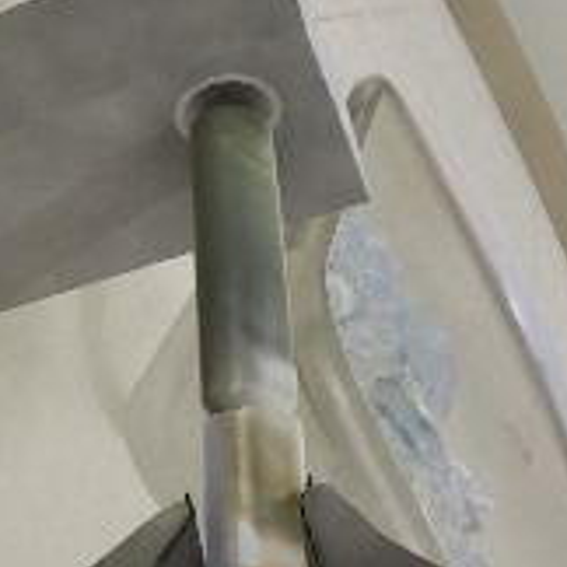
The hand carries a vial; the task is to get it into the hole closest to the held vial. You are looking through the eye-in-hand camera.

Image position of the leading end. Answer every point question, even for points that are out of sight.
(229, 128)
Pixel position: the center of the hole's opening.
(228, 113)
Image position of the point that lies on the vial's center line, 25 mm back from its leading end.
(238, 248)
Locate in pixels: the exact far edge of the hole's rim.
(233, 143)
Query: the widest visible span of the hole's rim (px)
89 px
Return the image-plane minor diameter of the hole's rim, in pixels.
62 px
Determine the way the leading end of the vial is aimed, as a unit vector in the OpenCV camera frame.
[-0.01, -0.95, 0.32]
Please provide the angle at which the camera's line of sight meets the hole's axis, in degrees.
44°
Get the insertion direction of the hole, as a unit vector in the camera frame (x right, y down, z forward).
[-0.06, -0.90, 0.43]
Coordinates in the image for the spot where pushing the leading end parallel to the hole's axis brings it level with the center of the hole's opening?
(228, 123)
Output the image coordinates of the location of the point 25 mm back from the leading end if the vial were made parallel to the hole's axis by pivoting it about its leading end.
(246, 238)
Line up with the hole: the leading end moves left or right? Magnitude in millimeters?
right, 0.3 mm
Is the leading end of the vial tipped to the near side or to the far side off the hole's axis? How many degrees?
near side, 6°
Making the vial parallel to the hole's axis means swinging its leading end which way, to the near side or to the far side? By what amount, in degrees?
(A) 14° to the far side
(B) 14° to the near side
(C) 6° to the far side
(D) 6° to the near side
C
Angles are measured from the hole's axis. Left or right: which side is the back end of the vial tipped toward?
Left
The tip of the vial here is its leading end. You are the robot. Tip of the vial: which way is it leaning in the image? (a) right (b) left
a
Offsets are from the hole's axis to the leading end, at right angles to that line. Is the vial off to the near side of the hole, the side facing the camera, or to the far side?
far
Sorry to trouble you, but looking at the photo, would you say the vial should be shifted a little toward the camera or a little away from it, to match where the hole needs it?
toward
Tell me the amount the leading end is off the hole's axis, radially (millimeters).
2.3 mm
